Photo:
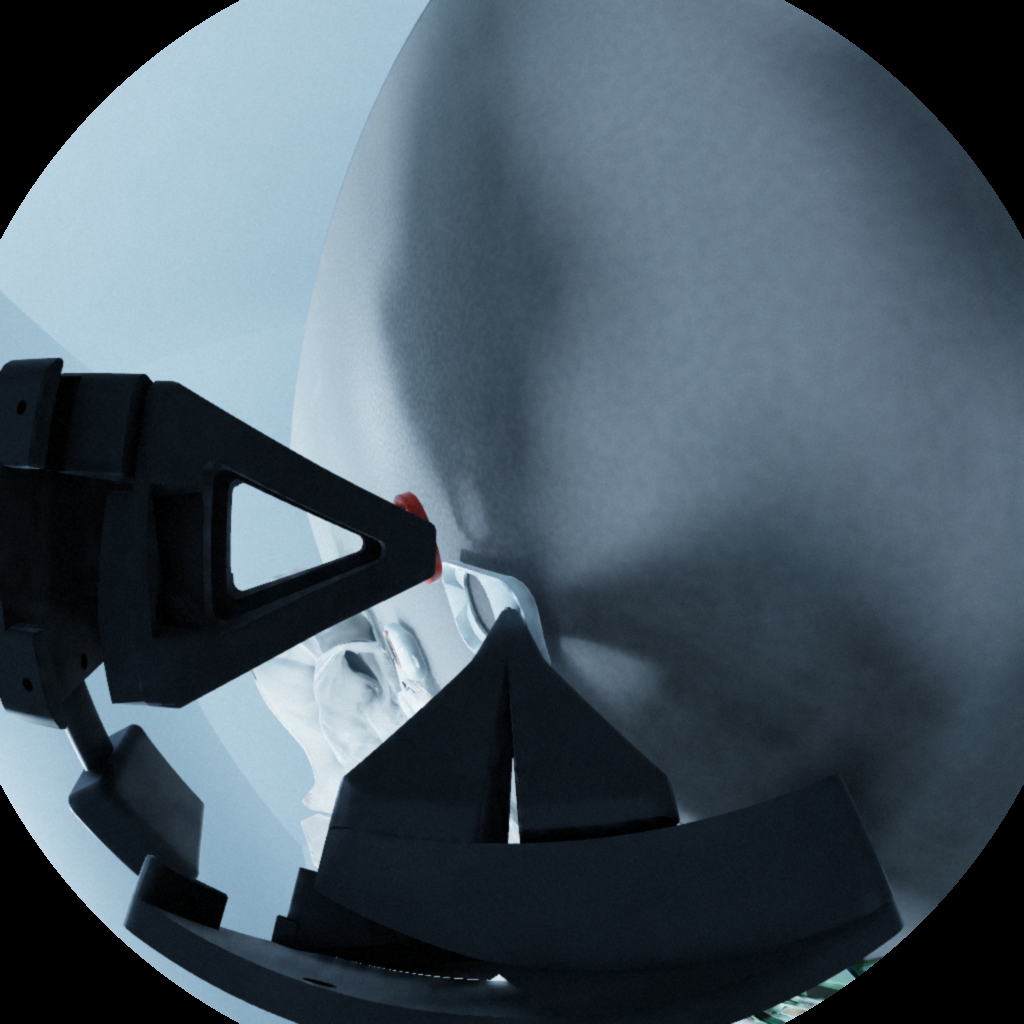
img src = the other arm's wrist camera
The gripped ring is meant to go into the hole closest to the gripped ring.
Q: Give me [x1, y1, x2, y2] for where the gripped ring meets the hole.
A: [210, 290, 730, 810]
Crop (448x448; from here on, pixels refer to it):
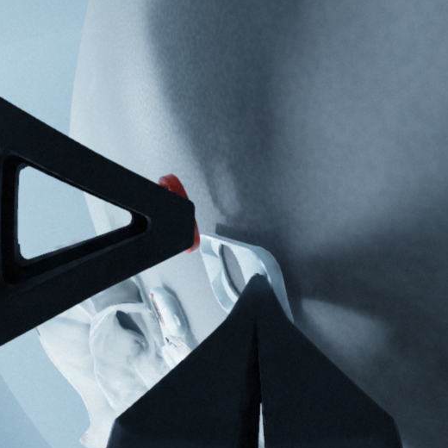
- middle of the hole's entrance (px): (236, 285)
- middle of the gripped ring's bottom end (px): (183, 212)
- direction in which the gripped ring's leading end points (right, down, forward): [0.80, -0.31, 0.51]
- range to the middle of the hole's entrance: 12.7 cm
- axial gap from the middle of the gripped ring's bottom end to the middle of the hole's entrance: 9 mm
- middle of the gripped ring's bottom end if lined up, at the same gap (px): (215, 295)
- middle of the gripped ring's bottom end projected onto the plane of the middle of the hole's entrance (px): (205, 204)
